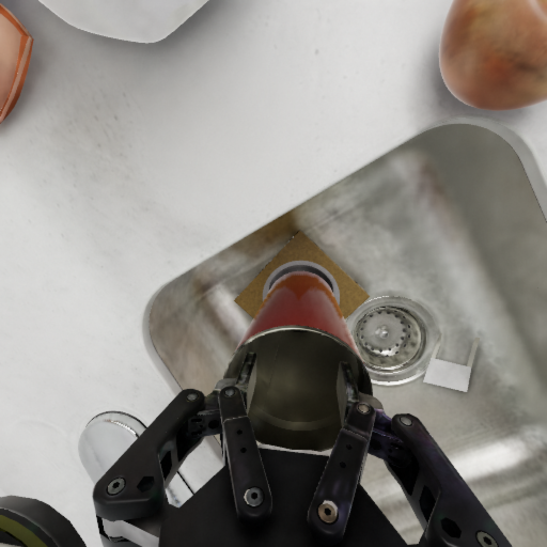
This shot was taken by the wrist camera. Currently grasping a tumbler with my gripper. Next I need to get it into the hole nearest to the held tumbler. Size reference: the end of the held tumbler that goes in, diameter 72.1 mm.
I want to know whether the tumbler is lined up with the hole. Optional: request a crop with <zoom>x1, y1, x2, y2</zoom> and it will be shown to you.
<zoom>210, 260, 400, 450</zoom>
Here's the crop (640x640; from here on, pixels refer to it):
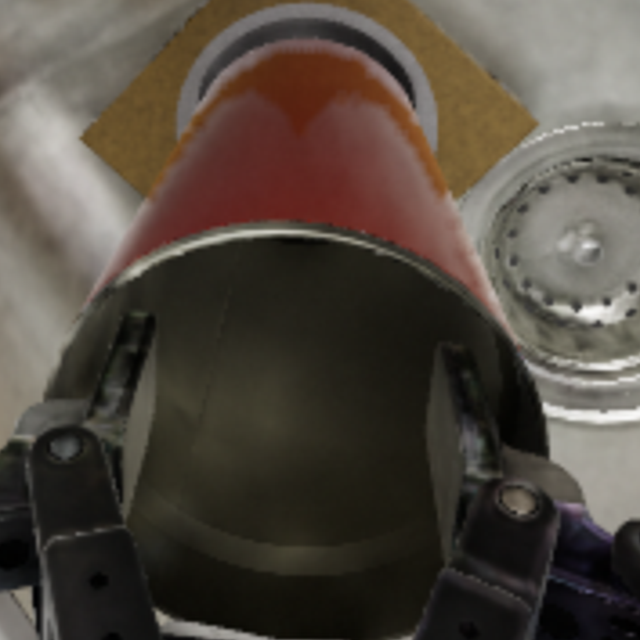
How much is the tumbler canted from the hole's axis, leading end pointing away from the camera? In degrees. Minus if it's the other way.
-5
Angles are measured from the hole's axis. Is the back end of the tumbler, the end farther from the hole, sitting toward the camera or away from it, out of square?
Away from it
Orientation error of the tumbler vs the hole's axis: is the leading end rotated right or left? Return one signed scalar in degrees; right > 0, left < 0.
1
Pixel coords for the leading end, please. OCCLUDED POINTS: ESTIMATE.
(305, 143)
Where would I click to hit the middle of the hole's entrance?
(305, 130)
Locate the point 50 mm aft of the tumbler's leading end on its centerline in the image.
(301, 216)
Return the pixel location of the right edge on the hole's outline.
(422, 134)
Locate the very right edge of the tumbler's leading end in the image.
(418, 147)
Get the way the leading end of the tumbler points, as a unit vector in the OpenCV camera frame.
[0.11, -0.29, 0.95]
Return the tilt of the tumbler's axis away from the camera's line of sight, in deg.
22°
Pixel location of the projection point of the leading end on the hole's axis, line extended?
(304, 143)
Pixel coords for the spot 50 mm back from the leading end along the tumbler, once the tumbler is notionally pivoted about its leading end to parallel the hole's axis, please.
(304, 202)
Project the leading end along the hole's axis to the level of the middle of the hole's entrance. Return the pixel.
(305, 131)
